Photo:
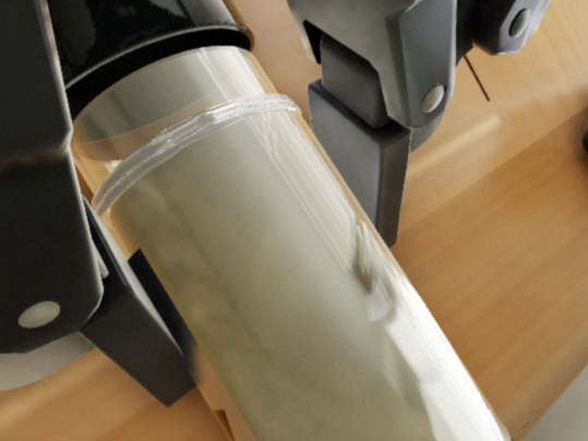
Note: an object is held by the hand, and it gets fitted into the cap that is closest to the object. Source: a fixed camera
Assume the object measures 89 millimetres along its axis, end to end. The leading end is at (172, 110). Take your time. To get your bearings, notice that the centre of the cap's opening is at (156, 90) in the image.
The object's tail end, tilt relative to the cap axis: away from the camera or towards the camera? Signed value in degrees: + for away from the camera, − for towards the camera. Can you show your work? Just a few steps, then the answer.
Leading end at (172, 110)
50 mm back along its center line: (306, 323)
If it were straight, that would be at (298, 320)
The difference has a component of 9.6 px towards the camera
At about 1.42 px/mm, that's 9.6 / 1.42 = 6.8 mm
Its tail end leans asin(6.8 / 50) = 8° that way, so its leading end points away from the camera
So: -8
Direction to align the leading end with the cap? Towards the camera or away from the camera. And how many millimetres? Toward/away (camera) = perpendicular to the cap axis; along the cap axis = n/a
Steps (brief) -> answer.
Leading end at (172, 110), cap at (156, 90)
Gap along the axis ≈ 4.7 mm
Pushed straight in, it lands at (160, 89)
Its miss has a component of 1.1 px away from the camera
Scale that way ≈ 1.65 px/mm
Offset = 1.1 / 1.65 = 0.7 mm
So: 0.7 mm towards
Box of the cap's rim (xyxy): [37, 28, 250, 143]
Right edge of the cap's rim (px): (251, 46)
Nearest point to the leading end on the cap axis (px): (168, 110)
